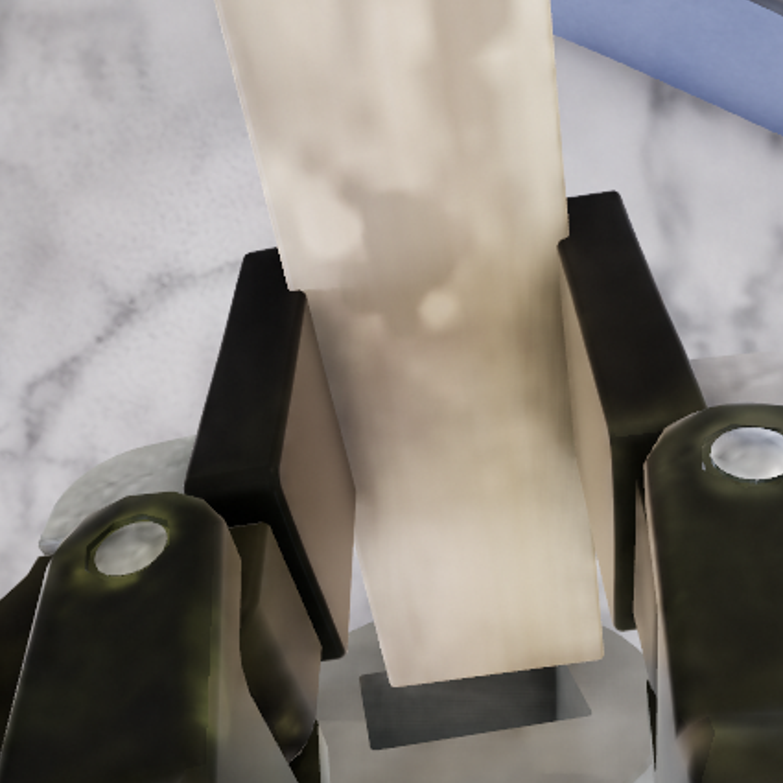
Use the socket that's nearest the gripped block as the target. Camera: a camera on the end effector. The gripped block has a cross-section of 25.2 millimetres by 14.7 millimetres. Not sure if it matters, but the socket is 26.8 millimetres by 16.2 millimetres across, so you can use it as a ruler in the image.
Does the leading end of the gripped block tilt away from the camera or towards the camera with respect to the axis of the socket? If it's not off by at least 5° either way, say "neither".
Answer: away
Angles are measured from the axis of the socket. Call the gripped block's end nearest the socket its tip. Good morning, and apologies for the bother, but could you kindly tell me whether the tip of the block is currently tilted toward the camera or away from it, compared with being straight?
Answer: Away
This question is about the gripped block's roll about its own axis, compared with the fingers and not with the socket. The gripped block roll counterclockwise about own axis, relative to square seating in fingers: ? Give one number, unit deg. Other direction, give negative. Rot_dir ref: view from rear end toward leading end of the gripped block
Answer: 1
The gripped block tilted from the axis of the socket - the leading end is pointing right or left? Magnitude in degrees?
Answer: right, 5°
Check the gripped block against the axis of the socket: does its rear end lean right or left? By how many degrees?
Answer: left, 5°
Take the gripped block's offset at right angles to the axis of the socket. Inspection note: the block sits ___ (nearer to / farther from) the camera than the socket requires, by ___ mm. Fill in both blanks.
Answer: Farther from, 2 mm
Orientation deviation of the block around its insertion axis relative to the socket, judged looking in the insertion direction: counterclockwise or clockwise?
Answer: clockwise
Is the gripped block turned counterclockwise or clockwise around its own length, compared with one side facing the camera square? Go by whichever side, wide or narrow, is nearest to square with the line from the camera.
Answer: clockwise
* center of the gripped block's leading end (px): [492, 637]
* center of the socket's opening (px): [470, 694]
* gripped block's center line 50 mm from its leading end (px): [422, 219]
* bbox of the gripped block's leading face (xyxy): [390, 588, 605, 690]
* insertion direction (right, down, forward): [0.07, 0.89, 0.46]
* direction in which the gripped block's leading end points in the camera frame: [0.17, 0.82, 0.55]
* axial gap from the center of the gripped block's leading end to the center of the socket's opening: 7 mm
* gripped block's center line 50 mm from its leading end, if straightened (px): [470, 203]
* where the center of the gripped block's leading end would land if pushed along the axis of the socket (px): [495, 684]
